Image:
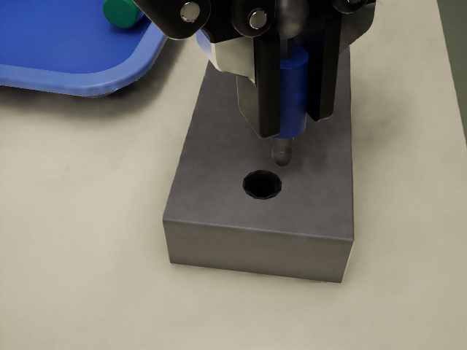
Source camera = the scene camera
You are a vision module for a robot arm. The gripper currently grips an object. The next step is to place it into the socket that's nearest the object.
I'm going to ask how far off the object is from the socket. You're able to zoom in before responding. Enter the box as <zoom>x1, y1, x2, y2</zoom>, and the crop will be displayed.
<zoom>220, 120, 340, 240</zoom>
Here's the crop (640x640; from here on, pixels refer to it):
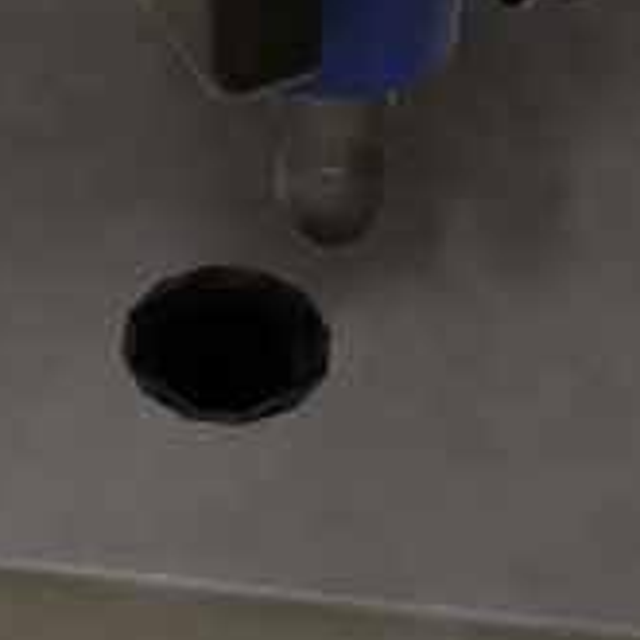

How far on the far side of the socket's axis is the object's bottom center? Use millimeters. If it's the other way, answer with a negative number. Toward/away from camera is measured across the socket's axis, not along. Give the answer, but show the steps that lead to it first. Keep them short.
Bottom at (333, 225), socket at (226, 343)
Gap along the axis ≈ 7.6 mm
Pushed straight in, it lands at (327, 297)
Its miss has a component of 53.7 px farther from the camera
Scale that way ≈ 10.26 px/mm
Offset = 53.7 / 10.26 = 5.2 mm
Answer: 5.2

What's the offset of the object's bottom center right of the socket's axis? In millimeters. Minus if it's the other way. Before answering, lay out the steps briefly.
Bottom at (333, 225), socket at (226, 343)
Gap along the axis ≈ 7.6 mm
Pushed straight in, it lands at (327, 297)
Its miss has a component of 97.0 px right
Scale that way ≈ 13.69 px/mm
Offset = 97.0 / 13.69 = 7.1 mm
Answer: 7.1

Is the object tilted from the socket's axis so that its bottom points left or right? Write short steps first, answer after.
Bottom at (333, 225)
10 mm back along its center line: (335, 117)
If it were straight, that would be at (343, 125)
The difference has a component of 8.5 px left
At about 14.55 px/mm, that's 8.5 / 14.55 = 0.6 mm
Its top leans asin(0.6 / 10) = 3° that way, so its bottom points right
Answer: Right

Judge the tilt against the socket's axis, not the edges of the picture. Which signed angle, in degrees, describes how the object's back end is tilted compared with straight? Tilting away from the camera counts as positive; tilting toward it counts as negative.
+4°
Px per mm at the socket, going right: 13.8
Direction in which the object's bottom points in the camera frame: [0.06, 0.73, 0.68]
